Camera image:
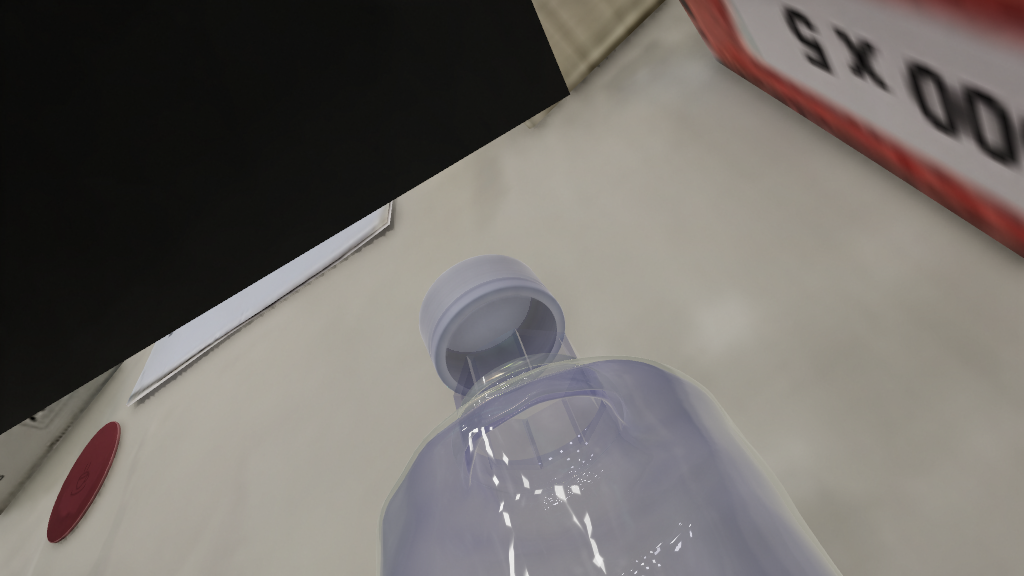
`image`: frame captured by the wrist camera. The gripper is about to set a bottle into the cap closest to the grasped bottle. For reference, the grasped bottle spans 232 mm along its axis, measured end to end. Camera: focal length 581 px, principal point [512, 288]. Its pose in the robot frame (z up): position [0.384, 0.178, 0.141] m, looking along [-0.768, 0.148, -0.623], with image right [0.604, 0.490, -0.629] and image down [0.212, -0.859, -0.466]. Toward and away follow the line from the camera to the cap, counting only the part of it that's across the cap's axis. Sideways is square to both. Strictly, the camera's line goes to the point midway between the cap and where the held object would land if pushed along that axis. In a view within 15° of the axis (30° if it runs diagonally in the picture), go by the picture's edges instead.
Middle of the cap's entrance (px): [502, 345]
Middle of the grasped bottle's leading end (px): [520, 379]
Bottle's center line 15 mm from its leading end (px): [542, 441]
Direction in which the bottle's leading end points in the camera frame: [-0.24, -0.58, 0.78]
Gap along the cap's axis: 0.0175 m
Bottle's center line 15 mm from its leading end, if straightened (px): [554, 436]
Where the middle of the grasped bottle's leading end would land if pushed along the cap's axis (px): [487, 325]
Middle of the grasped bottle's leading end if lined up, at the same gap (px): [535, 398]
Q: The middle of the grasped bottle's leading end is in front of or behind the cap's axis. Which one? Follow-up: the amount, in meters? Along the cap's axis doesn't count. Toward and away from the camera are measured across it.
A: 0.0072 m in front
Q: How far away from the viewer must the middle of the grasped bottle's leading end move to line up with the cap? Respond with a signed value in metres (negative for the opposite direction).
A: 0.0072
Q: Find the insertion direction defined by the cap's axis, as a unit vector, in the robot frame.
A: [-0.93, 0.38, 0.00]
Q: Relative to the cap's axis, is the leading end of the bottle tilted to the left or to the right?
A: Right
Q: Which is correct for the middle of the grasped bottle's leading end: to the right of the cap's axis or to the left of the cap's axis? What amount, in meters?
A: 0.0005 m left
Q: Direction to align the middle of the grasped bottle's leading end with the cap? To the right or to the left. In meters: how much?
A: 0.0005 m right
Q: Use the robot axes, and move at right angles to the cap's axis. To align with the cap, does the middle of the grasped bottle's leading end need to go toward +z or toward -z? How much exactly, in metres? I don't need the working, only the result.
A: 0.0070 m -z
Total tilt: 9°
